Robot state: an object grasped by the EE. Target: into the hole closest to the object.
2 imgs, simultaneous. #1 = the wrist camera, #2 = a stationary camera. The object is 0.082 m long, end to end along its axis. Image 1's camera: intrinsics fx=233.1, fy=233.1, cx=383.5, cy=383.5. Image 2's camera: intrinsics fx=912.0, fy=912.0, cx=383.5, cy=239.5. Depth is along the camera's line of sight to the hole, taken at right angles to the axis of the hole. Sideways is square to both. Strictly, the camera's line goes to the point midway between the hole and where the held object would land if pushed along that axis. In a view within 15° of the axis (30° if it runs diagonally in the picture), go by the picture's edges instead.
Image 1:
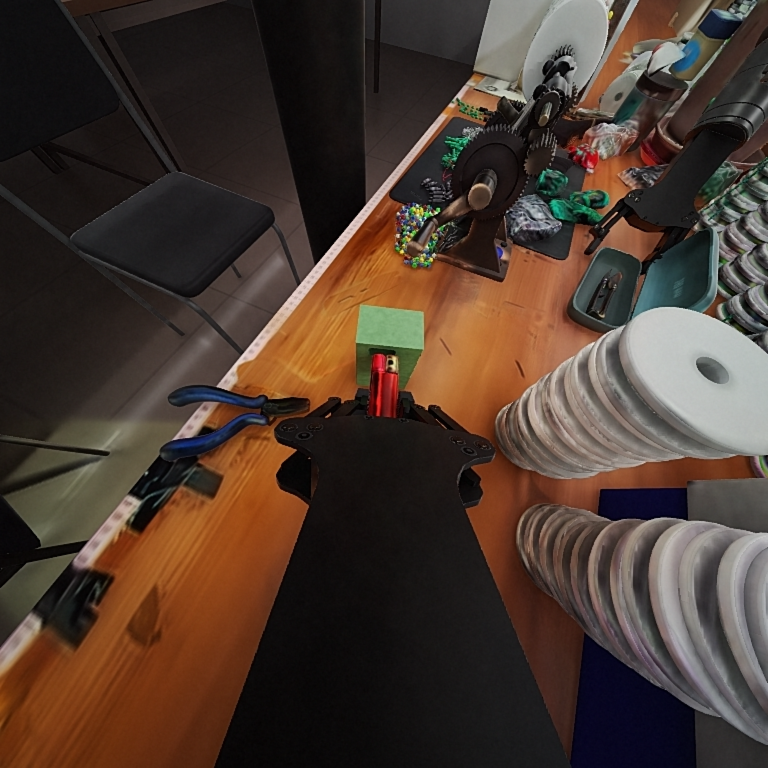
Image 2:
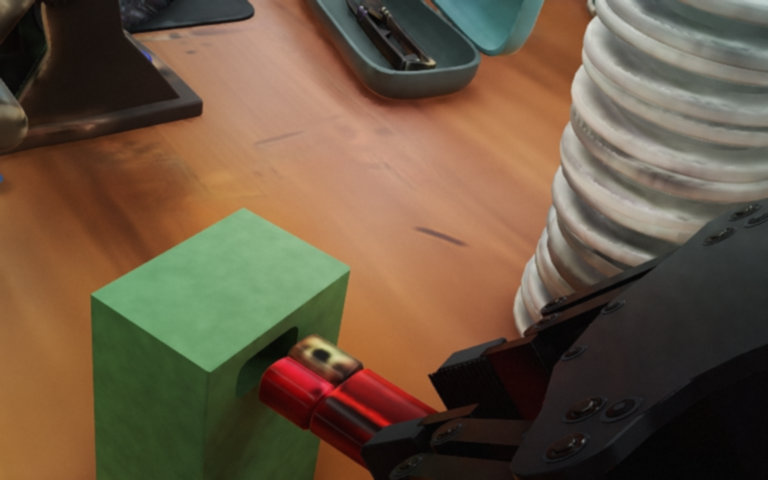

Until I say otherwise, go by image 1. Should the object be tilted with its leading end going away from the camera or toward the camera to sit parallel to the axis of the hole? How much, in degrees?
toward, 0.2 degrees
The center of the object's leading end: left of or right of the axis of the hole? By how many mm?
right, 3 mm
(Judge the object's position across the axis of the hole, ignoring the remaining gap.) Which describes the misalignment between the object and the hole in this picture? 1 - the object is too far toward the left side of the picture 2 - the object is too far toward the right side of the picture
2
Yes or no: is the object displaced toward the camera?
No
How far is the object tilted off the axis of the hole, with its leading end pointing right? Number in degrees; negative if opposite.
0.6
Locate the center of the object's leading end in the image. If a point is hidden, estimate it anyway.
(385, 356)
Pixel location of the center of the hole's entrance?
(381, 352)
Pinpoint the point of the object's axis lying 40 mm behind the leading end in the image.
(382, 404)
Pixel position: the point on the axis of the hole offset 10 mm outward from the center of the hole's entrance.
(381, 363)
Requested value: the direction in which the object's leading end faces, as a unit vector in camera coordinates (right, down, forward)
[0.07, -0.91, 0.41]
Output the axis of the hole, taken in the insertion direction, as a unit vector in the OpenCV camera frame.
[0.05, -0.91, 0.40]
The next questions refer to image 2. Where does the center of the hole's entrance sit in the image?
(267, 360)
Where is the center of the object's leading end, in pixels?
(284, 362)
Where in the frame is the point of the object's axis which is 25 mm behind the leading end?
(369, 417)
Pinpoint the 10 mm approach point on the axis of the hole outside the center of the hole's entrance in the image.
(301, 382)
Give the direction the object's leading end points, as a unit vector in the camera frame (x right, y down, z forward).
[-0.81, -0.44, 0.39]
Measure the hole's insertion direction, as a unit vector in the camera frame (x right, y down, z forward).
[-0.82, -0.43, 0.38]
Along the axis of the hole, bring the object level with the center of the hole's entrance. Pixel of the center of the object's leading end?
(276, 358)
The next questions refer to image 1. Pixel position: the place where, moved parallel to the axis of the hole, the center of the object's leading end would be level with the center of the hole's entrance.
(385, 354)
